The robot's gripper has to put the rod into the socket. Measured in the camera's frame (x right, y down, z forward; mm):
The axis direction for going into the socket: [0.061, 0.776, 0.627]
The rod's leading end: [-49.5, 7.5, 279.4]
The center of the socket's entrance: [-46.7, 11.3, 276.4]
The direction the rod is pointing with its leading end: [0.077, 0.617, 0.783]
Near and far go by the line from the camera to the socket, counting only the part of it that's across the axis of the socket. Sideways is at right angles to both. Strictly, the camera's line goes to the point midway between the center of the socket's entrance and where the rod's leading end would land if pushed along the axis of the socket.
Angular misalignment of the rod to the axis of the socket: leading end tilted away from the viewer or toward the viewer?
away
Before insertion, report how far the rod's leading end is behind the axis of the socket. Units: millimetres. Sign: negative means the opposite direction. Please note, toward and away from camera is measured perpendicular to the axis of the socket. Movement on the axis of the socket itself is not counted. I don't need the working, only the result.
5.3
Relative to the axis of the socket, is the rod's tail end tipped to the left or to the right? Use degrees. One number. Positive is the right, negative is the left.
-4.4
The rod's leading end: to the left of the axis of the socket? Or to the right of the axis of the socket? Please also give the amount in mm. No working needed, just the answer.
left, 1.4 mm
